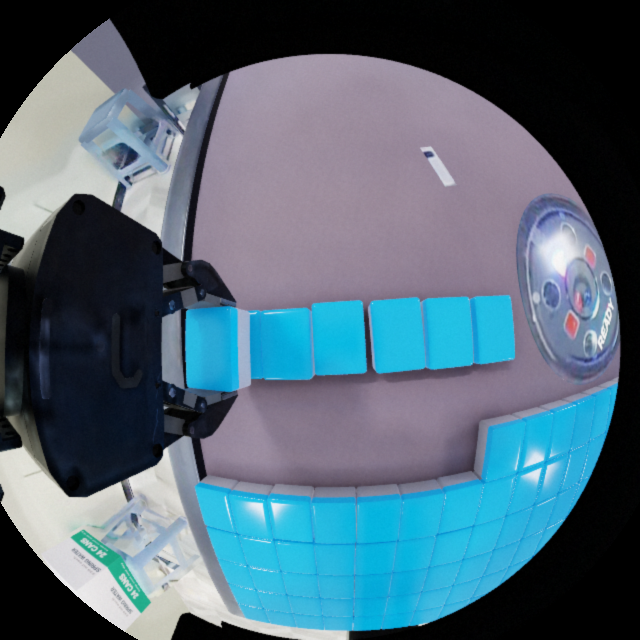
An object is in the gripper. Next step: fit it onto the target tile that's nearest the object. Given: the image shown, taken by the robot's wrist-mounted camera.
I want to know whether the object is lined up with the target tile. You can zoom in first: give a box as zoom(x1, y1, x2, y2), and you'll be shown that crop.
zoom(170, 250, 320, 400)
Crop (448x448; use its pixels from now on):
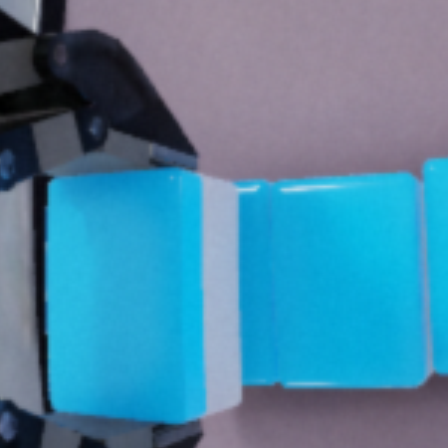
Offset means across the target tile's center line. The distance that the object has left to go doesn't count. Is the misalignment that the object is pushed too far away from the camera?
Yes
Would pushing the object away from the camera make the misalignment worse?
Yes
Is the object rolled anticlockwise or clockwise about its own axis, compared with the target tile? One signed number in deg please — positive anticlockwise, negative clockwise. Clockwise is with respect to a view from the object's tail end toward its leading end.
-1
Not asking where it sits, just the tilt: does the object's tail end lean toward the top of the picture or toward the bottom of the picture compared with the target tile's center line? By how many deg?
Up, 1°
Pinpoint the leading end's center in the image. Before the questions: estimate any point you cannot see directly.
(173, 294)
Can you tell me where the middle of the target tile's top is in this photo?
(203, 284)
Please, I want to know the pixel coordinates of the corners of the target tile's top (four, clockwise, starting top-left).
(140, 187), (268, 178), (274, 386), (145, 383)
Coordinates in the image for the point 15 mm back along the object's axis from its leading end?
(138, 295)
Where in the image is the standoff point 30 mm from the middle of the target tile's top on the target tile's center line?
(145, 286)
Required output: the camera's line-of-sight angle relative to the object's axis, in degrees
32°
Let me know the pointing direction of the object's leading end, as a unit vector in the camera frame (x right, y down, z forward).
[0.19, 0.09, 0.98]
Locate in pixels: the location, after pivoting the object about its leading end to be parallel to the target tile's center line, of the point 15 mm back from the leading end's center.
(143, 296)
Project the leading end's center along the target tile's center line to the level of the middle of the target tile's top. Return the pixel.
(196, 292)
